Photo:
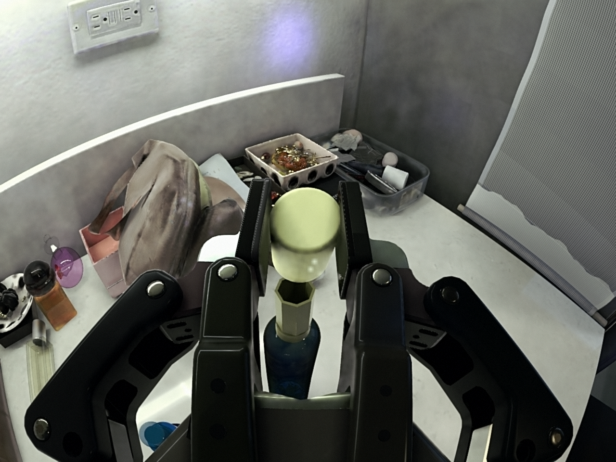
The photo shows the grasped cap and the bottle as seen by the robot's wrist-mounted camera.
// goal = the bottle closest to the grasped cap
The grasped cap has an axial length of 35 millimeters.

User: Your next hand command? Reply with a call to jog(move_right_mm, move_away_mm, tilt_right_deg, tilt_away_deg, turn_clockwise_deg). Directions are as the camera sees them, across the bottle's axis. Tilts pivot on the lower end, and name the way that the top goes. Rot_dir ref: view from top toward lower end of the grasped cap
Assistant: jog(-1.9, 2.2, 0, 22, 0)
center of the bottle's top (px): [295, 289]
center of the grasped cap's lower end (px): [300, 255]
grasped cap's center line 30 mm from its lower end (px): [303, 225]
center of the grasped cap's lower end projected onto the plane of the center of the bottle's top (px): [299, 293]
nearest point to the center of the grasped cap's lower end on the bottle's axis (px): [296, 251]
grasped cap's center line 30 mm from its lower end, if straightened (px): [303, 200]
